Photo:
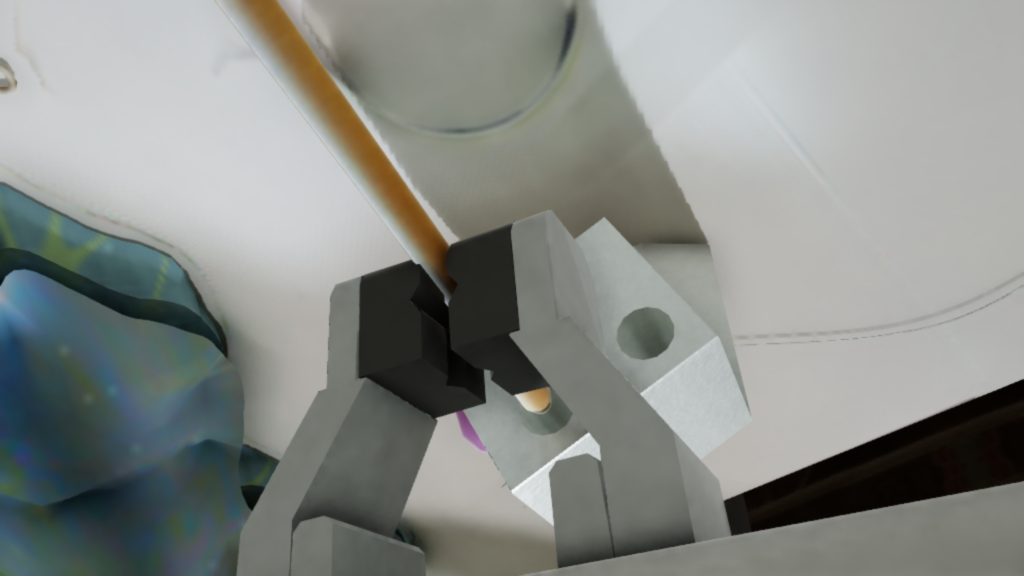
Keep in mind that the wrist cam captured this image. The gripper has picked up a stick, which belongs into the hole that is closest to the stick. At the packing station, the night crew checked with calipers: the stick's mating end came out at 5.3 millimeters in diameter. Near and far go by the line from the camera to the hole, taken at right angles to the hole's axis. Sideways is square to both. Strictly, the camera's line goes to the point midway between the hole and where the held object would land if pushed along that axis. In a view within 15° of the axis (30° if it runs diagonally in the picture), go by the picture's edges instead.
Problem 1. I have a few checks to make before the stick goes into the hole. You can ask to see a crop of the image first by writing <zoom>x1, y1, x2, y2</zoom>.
<zoom>480, 360, 600, 480</zoom>
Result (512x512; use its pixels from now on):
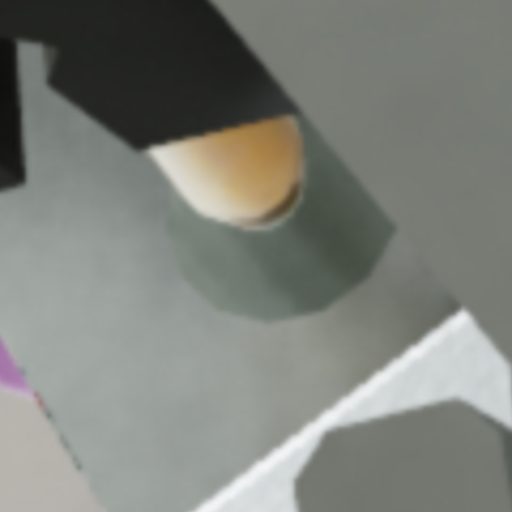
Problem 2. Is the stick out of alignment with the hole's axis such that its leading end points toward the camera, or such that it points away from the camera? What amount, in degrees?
Toward, 10.6 degrees
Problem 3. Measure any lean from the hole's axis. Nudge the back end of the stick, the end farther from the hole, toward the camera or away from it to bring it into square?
Toward the camera
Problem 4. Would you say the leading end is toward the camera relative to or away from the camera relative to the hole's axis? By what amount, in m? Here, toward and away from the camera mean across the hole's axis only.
Toward, 0.0004 m
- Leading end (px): (266, 195)
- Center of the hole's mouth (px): (283, 201)
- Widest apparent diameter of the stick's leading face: 114 px
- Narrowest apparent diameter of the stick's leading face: 83 px
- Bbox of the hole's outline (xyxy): [167, 87, 402, 320]
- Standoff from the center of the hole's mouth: 0.0019 m
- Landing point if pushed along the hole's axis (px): (283, 214)
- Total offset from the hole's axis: 0.0005 m
